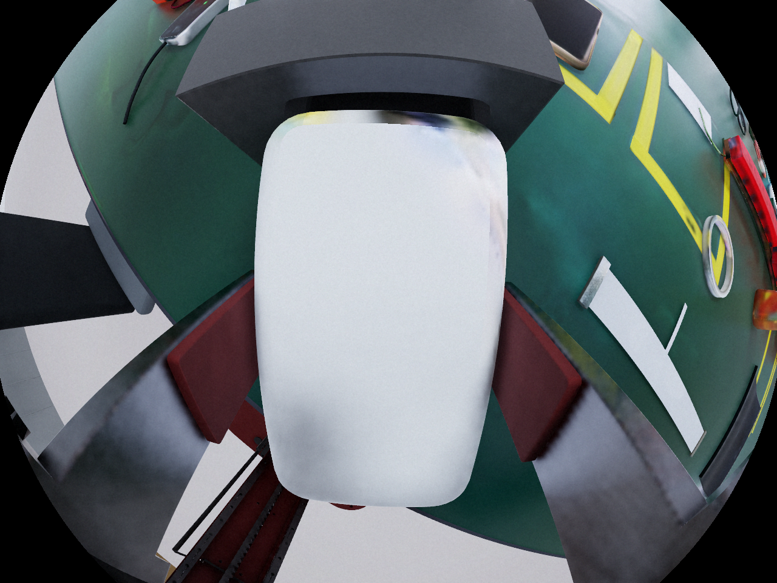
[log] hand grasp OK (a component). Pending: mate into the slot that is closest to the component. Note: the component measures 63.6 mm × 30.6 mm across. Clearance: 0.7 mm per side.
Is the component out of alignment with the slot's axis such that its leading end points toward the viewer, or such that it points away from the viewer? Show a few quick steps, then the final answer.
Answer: If it were straight, the component would be seen about 58° from end-on
It's seen about 62° from end-on
Its rear end leans 62 - 58 = 4° away from the viewer, so its leading end points toward the viewer
=> Toward

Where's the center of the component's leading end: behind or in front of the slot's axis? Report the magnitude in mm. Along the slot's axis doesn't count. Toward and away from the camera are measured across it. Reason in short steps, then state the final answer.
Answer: Leading end at [386, 127], slot at [386, 121]
Gap along the axis ≈ 7.9 mm
Pushed straight in, it lands at [387, 107]
Its miss has a component of 14.4 px toward the viewer
Scale that way ≈ 1.71 px/mm
Offset = 14.4 / 1.71 = 8.4 mm
=> In front, 8.4 mm

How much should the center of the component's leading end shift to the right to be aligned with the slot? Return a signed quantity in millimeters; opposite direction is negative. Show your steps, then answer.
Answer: Leading end at [386, 127], slot at [386, 121]
Gap along the axis ≈ 7.9 mm
Pushed straight in, it lands at [387, 107]
Its miss has a component of 0.7 px to the right
Scale that way ≈ 3.19 px/mm
Offset = 0.7 / 3.19 = 0.2 mm
=> -0.2

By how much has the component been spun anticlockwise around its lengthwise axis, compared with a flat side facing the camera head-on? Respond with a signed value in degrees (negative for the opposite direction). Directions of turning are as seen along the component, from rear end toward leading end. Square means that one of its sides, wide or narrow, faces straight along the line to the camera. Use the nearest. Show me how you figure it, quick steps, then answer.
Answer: Across its leading end, its midline runs from [301, 129] to [472, 135]
Square to the camera, that would run from [301, 128] to [471, 136]
So it's rolled about 2° anticlockwise
=> 2

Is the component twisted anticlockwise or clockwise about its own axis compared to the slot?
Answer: Clockwise

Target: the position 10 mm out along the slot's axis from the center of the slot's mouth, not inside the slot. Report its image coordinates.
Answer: [384, 146]

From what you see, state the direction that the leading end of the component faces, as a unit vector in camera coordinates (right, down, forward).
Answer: [0.05, -0.99, -0.11]

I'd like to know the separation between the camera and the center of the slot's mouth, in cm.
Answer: 9.6 cm

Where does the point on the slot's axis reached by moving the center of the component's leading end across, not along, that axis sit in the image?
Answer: [385, 141]
